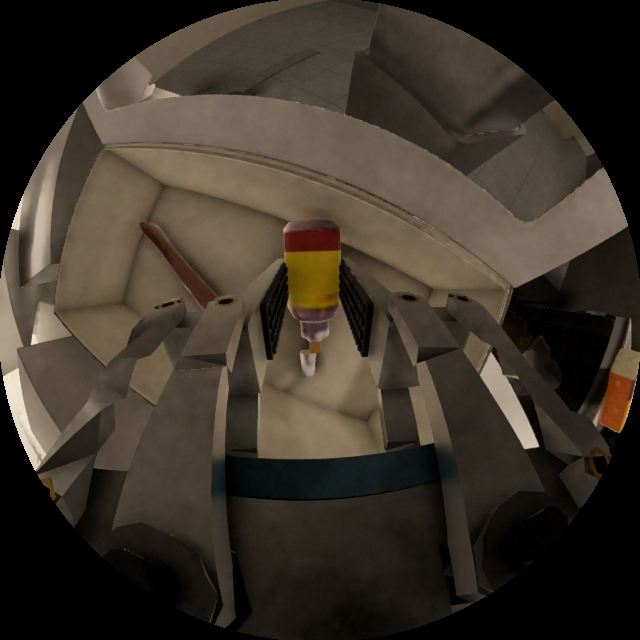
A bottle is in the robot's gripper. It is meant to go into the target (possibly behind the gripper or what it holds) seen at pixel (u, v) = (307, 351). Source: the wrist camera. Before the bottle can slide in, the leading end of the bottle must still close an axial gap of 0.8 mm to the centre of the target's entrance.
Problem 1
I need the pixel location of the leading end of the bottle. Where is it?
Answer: (315, 350)
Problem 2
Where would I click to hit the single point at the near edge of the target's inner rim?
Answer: (307, 354)
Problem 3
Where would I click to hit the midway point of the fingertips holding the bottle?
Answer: (313, 275)
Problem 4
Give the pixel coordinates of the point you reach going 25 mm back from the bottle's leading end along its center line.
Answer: (314, 314)
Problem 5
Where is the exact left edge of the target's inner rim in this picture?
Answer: (301, 352)
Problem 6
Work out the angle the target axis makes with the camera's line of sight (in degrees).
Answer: 73
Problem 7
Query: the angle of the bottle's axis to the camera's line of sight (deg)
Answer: 63
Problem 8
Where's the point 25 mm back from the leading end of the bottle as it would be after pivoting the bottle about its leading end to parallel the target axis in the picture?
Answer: (314, 312)
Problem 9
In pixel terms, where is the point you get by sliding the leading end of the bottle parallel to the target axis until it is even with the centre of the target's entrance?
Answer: (315, 351)
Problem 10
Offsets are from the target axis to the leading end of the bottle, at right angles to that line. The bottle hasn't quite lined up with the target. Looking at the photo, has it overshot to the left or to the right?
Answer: It has overshot to the right.
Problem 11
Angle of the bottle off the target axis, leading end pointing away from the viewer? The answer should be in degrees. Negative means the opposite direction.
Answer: +10
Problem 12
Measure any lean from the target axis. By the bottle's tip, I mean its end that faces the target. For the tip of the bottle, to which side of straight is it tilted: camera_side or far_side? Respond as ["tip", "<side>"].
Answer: ["tip", "far_side"]
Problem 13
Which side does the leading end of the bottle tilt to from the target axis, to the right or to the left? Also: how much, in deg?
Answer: 1 degree right
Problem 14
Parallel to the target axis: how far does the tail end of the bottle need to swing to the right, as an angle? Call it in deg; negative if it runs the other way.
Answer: +1
